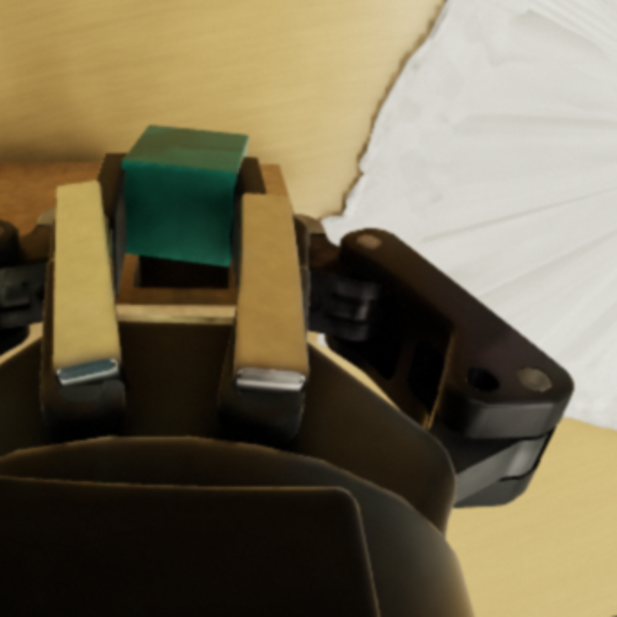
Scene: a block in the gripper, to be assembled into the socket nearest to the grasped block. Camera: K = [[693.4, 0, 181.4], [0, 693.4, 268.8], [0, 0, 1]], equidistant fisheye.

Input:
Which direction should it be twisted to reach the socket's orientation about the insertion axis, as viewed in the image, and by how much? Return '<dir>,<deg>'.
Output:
counterclockwise,12
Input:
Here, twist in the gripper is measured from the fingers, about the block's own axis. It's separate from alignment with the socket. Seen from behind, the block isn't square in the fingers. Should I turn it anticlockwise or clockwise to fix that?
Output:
anticlockwise
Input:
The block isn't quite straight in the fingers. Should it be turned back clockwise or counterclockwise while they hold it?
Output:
It should be turned back counterclockwise, 11 degrees.
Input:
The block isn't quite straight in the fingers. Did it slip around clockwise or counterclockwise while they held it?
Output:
It slipped around clockwise, 11 degrees.
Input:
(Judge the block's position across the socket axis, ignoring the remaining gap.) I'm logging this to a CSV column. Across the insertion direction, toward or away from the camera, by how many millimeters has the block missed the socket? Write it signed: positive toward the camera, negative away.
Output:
12.6
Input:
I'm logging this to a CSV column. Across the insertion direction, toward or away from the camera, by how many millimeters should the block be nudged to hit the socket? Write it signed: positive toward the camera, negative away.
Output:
-12.6
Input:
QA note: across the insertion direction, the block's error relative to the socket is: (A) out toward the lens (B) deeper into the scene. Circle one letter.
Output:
A
